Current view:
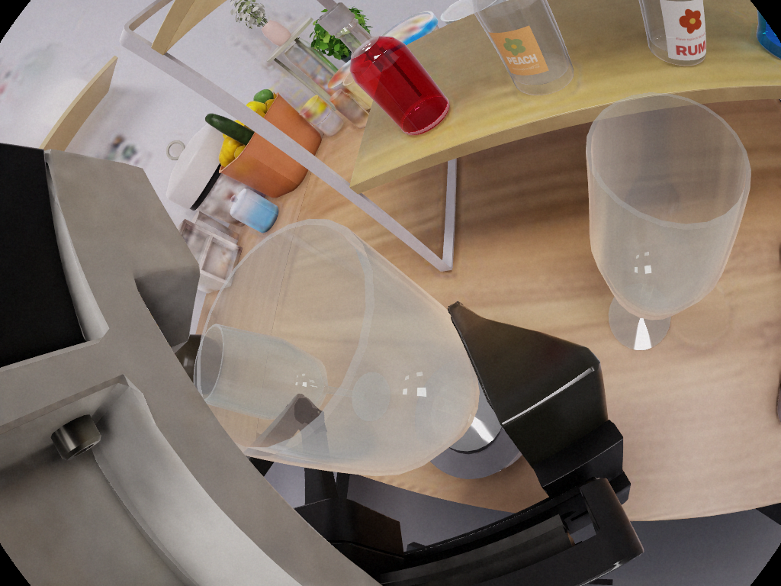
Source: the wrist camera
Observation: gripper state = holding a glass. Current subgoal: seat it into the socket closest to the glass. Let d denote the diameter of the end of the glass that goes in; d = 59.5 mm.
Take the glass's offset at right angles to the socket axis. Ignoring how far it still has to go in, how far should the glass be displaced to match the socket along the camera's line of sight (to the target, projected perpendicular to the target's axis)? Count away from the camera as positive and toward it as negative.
+11.0 mm
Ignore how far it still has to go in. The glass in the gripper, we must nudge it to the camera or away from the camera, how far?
Away from the camera, 11.0 mm.
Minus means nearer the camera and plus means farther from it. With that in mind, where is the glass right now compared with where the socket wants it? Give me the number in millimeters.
-11.0 mm
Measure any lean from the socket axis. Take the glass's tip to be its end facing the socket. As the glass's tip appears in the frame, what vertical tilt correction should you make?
Tip tilted up
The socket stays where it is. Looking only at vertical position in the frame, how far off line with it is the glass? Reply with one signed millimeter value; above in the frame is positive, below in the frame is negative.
+3.1 mm
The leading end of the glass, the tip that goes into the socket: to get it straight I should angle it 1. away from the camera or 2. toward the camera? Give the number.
2
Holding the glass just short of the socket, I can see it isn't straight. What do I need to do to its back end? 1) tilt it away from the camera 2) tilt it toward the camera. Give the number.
1
